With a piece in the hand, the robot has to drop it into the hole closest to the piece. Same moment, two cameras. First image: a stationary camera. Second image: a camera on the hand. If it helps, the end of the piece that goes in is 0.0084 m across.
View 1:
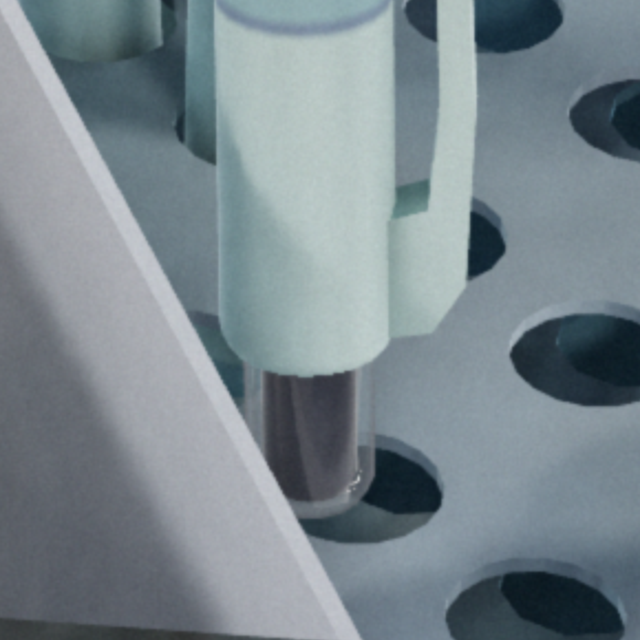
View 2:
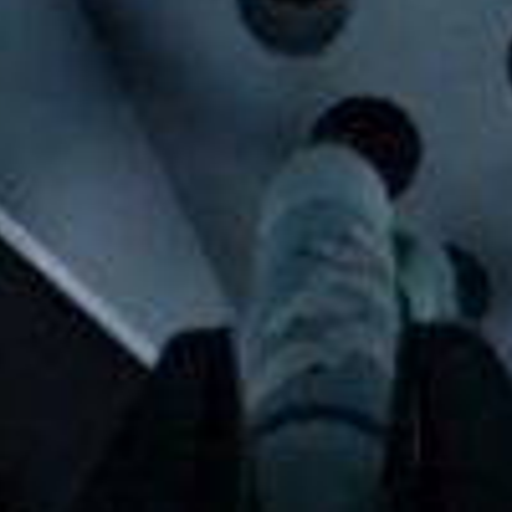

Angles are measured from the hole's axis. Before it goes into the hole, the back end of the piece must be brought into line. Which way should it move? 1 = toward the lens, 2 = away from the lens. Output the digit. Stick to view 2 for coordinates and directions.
2
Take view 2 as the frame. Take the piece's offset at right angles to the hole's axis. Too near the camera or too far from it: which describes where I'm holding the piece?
Too far from it.
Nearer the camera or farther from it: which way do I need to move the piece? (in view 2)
Nearer the camera.
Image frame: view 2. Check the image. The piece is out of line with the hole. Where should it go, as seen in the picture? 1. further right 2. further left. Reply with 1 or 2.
1
